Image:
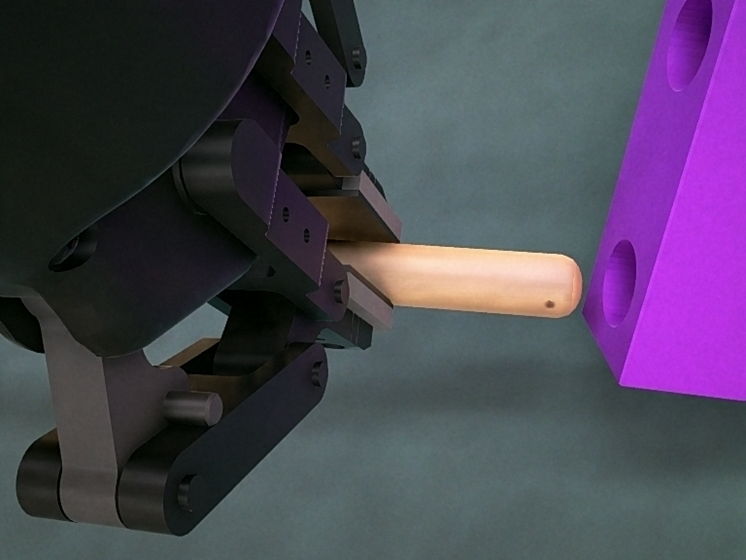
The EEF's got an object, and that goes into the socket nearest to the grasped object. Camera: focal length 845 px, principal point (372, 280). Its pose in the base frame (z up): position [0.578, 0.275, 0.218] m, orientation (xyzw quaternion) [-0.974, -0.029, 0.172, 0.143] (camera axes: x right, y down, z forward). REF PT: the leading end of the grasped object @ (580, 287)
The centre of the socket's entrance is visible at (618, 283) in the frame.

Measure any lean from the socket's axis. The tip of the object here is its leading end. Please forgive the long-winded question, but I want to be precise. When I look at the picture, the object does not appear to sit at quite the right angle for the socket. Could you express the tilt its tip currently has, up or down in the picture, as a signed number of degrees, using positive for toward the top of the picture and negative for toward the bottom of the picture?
+3°
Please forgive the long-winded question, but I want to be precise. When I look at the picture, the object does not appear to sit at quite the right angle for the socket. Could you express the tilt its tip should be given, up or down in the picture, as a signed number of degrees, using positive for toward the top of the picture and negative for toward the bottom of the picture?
-3°
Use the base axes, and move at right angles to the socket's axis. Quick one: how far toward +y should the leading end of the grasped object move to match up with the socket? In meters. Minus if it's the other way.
0.000
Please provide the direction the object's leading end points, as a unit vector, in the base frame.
[0.98, 0.00, -0.22]
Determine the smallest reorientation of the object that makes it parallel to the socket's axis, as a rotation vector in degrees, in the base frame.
[0, 12, 0]
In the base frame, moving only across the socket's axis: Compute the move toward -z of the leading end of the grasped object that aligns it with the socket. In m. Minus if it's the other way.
-0.008
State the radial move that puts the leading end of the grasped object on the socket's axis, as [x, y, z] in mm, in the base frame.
[3.7, -0.4, 8.1]
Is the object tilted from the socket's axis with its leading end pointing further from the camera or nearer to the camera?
Nearer
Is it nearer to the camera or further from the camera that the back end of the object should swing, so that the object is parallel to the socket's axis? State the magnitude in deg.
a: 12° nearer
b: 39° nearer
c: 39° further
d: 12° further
a
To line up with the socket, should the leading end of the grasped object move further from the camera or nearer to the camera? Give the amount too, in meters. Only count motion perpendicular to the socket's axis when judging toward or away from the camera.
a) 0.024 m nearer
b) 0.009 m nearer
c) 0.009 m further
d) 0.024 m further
b
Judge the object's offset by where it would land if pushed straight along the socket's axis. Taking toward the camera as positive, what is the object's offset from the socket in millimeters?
-9 mm
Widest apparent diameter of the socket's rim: 88 px
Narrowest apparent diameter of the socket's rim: 31 px
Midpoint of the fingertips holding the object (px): (351, 270)
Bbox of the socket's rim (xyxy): [602, 239, 636, 327]
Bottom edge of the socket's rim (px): (612, 327)
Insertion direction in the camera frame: [0.99, 0.13, 0.07]
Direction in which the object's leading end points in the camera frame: [0.99, 0.07, -0.14]
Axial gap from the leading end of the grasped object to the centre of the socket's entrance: 0.006 m
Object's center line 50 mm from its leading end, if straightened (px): (377, 261)
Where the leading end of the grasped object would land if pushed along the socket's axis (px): (604, 291)
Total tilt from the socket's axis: 12°
